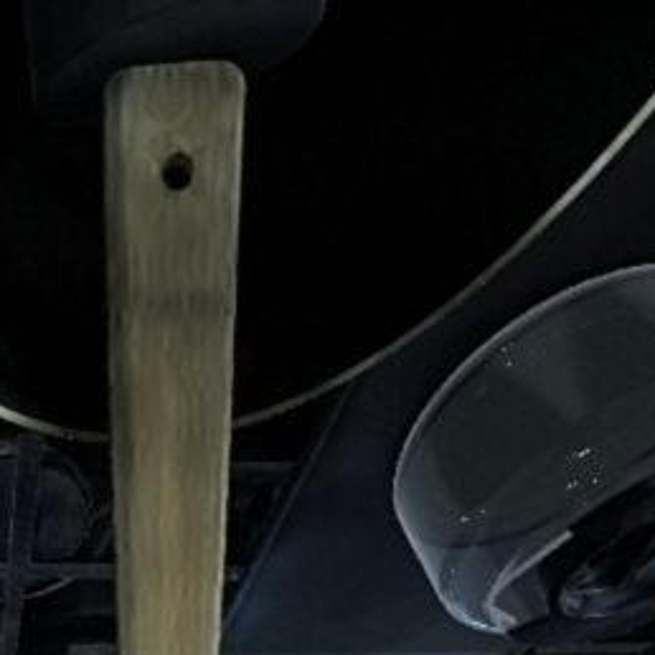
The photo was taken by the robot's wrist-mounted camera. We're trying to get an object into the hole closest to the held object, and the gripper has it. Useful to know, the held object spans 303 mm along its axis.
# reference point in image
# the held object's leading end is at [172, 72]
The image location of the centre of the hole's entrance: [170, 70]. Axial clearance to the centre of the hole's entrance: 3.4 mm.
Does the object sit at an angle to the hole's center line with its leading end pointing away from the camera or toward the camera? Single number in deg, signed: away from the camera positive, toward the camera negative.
21
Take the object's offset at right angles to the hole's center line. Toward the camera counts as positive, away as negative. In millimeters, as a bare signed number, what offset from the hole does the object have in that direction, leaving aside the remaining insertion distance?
12
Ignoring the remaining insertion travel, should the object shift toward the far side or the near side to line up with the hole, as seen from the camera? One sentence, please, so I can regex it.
It should shift toward the far side.
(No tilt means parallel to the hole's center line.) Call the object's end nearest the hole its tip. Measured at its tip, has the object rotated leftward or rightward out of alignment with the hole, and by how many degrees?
Rightward, 2°
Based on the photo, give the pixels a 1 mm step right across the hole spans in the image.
5.0
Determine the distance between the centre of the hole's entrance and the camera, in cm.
21.3 cm
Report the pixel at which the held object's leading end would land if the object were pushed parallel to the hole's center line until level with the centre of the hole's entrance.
[171, 47]
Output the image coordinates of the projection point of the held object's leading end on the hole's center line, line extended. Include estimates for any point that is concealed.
[171, 93]
